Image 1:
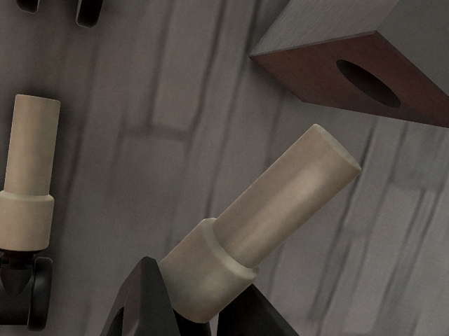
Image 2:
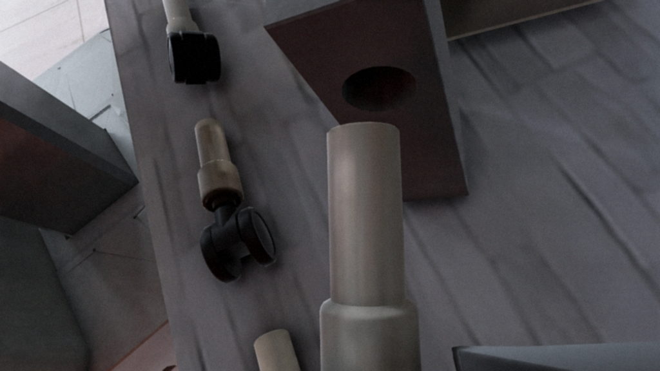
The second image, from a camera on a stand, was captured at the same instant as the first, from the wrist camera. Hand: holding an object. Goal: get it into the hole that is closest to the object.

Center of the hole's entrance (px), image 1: [367, 84]
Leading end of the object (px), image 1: [338, 146]
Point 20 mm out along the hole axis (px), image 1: [319, 146]
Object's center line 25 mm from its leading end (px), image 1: [264, 216]
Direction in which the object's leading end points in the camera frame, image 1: [0.67, -0.68, -0.29]
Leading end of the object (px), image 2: [362, 131]
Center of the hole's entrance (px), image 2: [379, 90]
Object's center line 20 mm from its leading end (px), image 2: [365, 222]
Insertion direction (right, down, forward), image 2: [0.02, -0.93, 0.36]
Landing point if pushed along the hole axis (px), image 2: [361, 62]
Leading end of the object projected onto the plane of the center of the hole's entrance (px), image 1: [388, 83]

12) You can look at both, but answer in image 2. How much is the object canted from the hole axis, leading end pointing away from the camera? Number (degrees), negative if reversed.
-15

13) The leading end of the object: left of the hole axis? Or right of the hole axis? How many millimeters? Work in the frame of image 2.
Left, 4.1 mm

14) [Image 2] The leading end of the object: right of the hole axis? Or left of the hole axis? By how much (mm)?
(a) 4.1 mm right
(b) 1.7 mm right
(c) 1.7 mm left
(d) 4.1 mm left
d

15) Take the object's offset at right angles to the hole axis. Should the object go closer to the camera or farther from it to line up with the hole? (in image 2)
Farther

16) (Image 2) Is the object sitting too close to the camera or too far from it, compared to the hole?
Too close

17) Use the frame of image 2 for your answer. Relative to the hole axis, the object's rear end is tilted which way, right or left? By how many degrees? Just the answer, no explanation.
Right, 1 degree

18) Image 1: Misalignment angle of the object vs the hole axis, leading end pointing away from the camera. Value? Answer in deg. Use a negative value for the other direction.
-13
